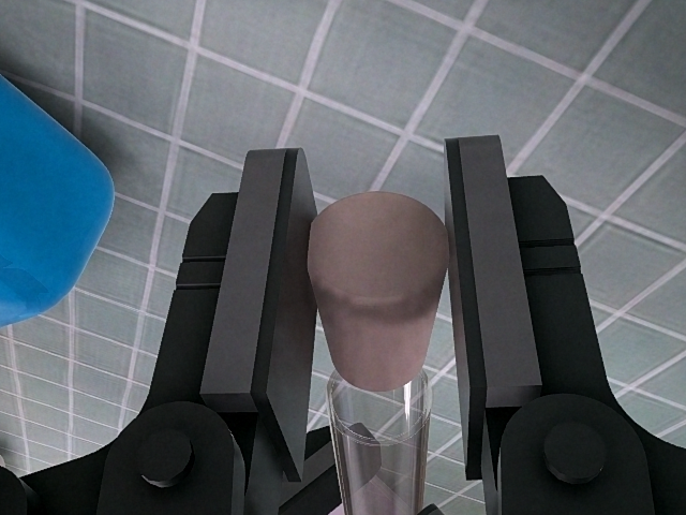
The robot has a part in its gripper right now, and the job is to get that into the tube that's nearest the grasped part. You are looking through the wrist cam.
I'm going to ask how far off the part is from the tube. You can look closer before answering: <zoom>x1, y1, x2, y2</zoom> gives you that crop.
<zoom>220, 100, 560, 440</zoom>
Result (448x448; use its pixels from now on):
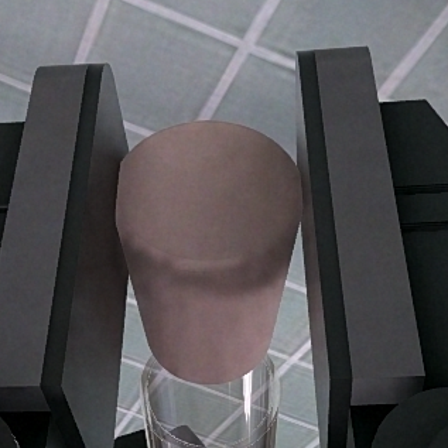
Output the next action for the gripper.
It's lined up and straight, so push it straight in.
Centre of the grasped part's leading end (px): (208, 331)
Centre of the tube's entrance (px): (209, 385)
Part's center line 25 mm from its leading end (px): (207, 203)
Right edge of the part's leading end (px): (272, 329)
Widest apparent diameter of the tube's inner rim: 125 px
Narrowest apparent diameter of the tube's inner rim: 112 px
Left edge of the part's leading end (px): (145, 332)
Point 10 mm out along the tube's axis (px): (207, 348)
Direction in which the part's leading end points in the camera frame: [0.05, 0.63, 0.78]
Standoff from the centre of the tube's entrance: 14.2 mm
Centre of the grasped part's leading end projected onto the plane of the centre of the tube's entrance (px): (210, 384)
